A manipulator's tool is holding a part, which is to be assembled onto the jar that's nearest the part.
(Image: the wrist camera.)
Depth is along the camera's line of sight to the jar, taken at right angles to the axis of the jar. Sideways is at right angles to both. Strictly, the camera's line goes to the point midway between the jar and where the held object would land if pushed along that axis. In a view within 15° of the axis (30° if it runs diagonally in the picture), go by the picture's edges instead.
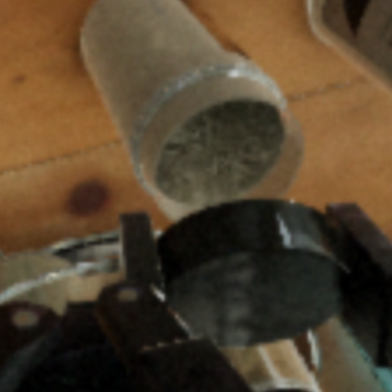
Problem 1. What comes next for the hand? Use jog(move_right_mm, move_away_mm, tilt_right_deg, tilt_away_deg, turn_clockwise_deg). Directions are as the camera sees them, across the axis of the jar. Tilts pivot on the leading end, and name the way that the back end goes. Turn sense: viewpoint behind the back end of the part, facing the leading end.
jog(8.6, -7.6, 17, -10, 0)

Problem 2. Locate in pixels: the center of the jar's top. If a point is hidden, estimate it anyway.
(228, 167)

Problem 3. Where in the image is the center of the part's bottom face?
(241, 256)

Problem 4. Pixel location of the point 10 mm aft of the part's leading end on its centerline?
(249, 293)

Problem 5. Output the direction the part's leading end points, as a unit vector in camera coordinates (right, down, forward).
[-0.02, -0.78, 0.63]

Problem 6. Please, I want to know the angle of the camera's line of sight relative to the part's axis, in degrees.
58

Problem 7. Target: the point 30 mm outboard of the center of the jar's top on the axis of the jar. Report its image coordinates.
(279, 241)

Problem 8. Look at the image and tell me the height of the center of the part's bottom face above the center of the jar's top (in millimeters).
20.7

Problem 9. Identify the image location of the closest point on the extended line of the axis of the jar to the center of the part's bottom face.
(261, 216)

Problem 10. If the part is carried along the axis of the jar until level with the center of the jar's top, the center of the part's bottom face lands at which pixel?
(211, 205)
